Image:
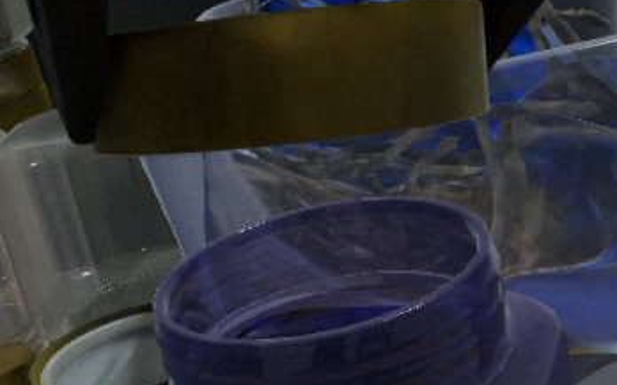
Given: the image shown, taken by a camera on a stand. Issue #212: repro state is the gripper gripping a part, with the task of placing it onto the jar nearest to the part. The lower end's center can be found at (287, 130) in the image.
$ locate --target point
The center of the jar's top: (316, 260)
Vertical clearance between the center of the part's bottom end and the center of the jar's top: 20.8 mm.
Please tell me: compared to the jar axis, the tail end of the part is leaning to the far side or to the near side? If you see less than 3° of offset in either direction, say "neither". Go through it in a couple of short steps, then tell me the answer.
If it were straight, the part would be seen about 76° from end-on
It's seen about 87° from end-on
Its tail end leans 87 - 76 = 11° to the far side, so its lower end points to the near side
=> Far side

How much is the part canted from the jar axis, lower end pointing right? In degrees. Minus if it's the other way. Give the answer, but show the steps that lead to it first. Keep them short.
Lower end at (287, 130)
10 mm back along its center line: (280, 61)
If it were straight, that would be at (271, 64)
The difference has a component of 9.4 px right
At about 6.99 px/mm, that's 9.4 / 6.99 = 1.3 mm
Its tail end leans asin(1.3 / 10) = 7° that way, so its lower end points left
=> -7

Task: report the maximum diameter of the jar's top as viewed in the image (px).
346

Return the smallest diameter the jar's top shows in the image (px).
131

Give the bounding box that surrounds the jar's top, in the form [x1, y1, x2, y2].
[153, 195, 489, 343]

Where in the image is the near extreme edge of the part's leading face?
(297, 143)

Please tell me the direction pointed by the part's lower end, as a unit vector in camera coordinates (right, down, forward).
[0.11, 0.98, 0.14]

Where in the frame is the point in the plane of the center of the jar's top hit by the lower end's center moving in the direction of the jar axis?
(317, 259)

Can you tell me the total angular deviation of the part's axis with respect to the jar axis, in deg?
13
